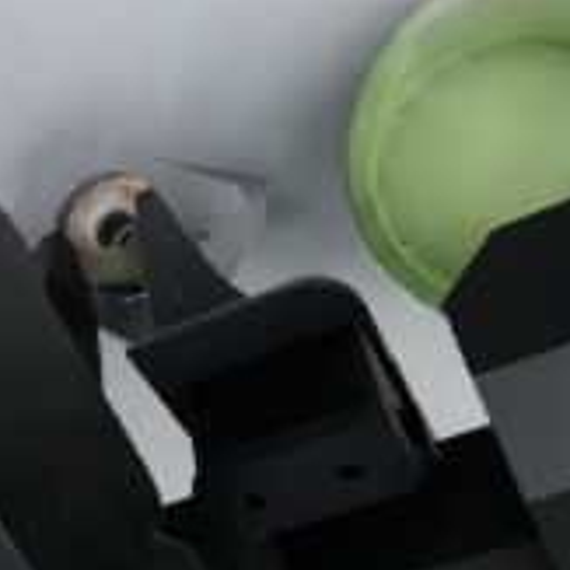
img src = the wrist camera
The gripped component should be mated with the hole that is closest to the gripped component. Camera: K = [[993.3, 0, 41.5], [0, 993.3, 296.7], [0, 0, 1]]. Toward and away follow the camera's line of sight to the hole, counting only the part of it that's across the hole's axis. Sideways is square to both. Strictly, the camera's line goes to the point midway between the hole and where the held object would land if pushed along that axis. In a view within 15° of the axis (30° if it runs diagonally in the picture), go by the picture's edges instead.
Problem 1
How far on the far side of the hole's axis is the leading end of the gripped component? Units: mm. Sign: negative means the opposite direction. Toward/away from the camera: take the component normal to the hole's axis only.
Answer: -15.0

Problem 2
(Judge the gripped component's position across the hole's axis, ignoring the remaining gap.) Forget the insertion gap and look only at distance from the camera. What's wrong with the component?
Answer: Too close to the camera.

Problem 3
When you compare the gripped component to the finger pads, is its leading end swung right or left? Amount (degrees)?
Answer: right, 3°

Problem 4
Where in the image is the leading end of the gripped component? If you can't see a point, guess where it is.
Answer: [134, 248]

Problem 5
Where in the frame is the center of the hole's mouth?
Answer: [100, 220]

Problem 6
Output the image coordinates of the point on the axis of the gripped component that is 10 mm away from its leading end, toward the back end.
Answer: [113, 234]

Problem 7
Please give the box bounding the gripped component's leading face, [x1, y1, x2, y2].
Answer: [88, 198, 183, 299]

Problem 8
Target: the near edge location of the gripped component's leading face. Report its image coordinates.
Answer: [171, 278]

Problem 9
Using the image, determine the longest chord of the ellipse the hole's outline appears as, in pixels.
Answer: 109 px

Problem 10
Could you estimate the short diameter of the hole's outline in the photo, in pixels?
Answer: 83 px

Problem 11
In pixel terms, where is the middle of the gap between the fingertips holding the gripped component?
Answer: [107, 231]

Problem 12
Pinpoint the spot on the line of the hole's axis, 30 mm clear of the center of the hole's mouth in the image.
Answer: [26, 159]

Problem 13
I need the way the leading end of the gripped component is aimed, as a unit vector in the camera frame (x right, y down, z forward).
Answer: [0.52, 0.24, 0.82]

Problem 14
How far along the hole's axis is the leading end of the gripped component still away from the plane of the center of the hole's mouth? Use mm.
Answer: 3.3 mm

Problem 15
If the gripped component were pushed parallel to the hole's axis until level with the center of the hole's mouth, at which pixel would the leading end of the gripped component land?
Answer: [141, 254]

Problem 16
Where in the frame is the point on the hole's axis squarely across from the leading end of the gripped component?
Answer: [92, 214]

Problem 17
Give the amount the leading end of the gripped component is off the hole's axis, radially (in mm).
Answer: 15.0 mm
